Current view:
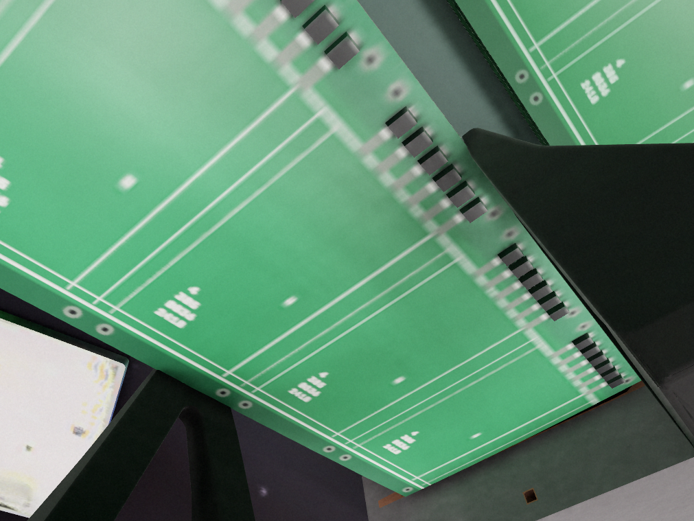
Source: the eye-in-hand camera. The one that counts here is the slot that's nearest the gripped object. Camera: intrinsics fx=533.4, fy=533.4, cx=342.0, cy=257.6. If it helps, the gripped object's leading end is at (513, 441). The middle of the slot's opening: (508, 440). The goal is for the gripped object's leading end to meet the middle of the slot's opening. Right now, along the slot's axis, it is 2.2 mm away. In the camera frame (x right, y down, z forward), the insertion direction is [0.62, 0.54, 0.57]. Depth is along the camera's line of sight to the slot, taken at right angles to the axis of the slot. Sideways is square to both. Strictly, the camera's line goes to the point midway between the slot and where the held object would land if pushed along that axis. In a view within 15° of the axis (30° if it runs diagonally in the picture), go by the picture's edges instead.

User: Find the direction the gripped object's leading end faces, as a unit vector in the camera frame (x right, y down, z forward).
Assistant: [0.63, 0.54, 0.56]
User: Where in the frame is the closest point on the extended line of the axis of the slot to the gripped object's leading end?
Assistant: (505, 437)
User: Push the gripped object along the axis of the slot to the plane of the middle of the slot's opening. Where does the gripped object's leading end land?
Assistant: (516, 444)
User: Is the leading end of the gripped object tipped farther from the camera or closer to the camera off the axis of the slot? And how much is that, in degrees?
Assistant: closer, 0.9°
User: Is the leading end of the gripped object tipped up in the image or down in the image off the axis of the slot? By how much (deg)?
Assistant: down, 0.1°
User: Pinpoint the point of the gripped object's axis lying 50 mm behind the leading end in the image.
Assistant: (422, 370)
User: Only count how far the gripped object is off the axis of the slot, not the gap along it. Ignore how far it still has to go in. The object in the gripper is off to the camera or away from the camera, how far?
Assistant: To the camera, 2.9 mm.
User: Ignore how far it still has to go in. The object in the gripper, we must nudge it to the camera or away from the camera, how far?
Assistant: Away from the camera, 2.9 mm.
